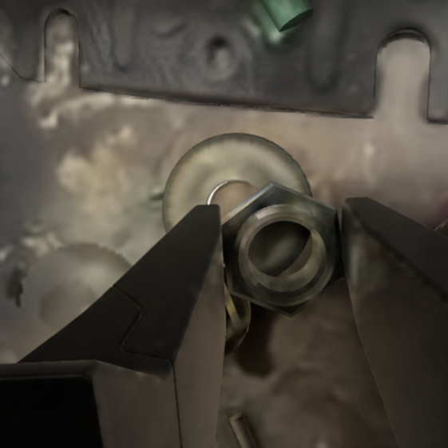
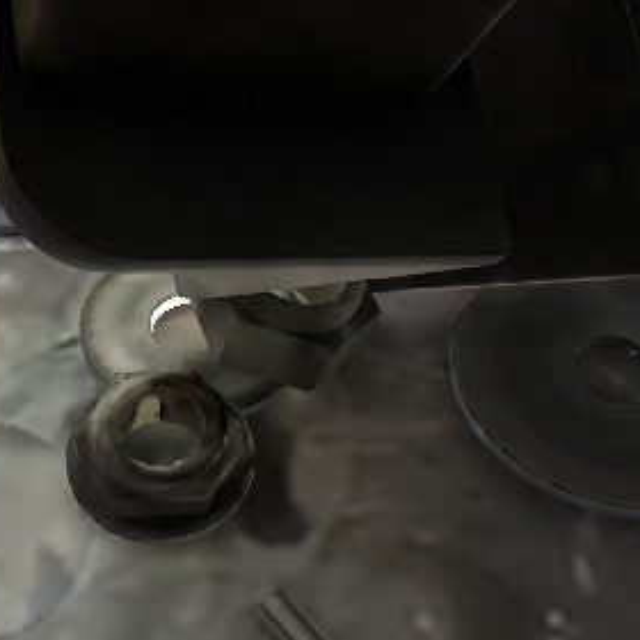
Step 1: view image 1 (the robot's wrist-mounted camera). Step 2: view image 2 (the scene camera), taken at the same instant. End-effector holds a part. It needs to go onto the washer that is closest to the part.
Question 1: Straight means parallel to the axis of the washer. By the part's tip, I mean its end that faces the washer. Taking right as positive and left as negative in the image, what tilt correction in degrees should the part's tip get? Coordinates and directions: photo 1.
11°
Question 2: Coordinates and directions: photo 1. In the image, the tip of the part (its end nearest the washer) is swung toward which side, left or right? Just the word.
left
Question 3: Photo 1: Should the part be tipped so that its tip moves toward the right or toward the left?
Its tip should move toward the right.
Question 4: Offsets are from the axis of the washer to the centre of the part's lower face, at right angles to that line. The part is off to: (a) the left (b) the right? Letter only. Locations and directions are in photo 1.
b
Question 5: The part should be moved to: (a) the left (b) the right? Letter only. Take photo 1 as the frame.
a
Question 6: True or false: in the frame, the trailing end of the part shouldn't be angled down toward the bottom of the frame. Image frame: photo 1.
True
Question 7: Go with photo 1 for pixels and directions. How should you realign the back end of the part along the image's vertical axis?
Tilt it up
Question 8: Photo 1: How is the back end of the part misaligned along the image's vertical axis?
Tilted down
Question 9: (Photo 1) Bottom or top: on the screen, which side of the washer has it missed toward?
bottom
